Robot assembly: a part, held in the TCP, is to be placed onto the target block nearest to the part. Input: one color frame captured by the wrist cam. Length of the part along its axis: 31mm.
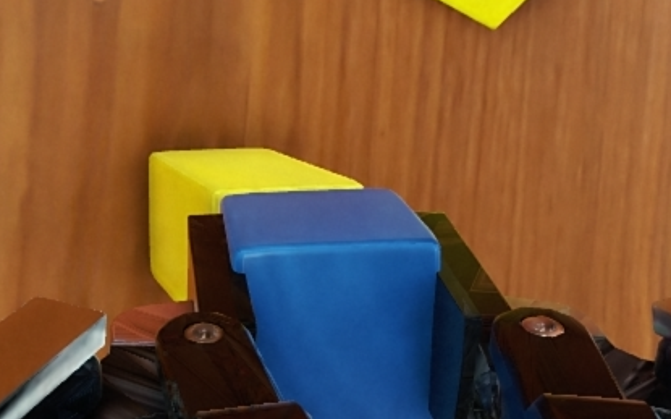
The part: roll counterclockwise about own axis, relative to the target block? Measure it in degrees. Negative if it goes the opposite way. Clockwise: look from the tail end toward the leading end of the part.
+1.2
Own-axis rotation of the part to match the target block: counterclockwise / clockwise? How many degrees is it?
Clockwise, 1.2 degrees
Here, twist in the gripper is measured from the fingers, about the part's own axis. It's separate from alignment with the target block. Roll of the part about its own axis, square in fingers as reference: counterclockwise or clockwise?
Counterclockwise
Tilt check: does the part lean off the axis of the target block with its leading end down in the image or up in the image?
Up
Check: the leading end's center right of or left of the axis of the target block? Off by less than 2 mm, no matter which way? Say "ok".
ok
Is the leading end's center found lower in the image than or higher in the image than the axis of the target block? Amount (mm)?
0 mm
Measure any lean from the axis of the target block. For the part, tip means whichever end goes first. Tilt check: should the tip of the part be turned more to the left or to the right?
left
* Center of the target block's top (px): [292, 267]
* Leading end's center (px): [305, 272]
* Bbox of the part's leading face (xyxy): [217, 185, 394, 357]
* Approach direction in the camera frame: [-0.24, -0.13, 0.96]
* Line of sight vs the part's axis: 21.3 degrees
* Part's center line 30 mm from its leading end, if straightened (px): [375, 319]
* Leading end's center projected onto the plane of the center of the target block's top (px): [293, 265]
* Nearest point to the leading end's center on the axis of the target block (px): [304, 275]
